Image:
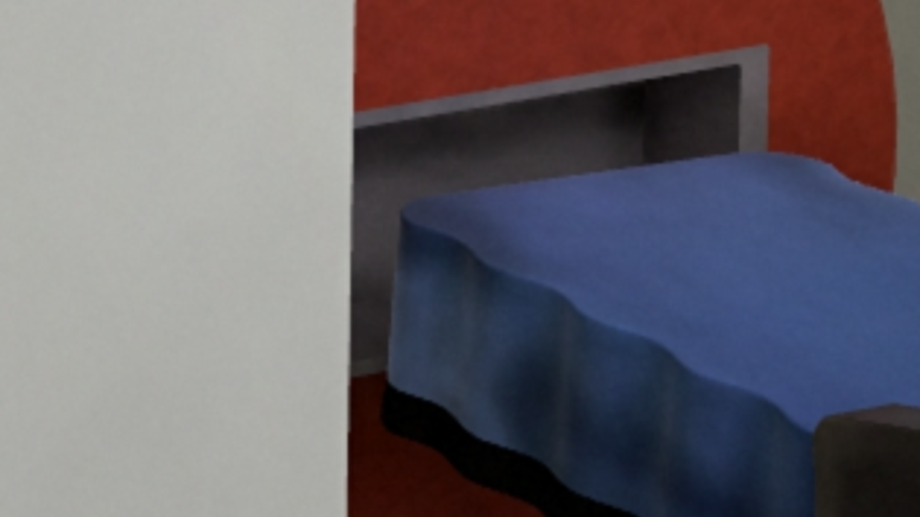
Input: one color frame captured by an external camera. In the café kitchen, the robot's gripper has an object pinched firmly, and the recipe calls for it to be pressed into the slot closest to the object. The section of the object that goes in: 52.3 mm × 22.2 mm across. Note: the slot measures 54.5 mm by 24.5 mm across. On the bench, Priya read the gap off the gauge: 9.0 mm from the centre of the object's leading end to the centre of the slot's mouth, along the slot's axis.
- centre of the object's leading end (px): [569, 276]
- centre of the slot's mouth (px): [525, 214]
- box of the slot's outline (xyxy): [301, 63, 741, 371]
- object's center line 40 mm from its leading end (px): [813, 400]
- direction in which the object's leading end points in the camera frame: [-0.53, -0.30, 0.79]
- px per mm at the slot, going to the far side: 7.7
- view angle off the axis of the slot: 38°
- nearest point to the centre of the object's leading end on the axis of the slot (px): [576, 235]
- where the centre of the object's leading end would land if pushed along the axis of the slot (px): [518, 254]

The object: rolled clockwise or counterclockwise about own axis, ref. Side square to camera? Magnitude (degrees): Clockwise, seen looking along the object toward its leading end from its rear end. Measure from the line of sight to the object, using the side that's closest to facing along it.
counterclockwise, 29°

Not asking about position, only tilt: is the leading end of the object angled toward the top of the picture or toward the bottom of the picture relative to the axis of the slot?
up

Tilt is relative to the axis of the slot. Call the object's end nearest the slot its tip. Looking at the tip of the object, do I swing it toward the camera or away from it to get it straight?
Away

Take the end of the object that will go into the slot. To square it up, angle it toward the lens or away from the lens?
Away from the lens
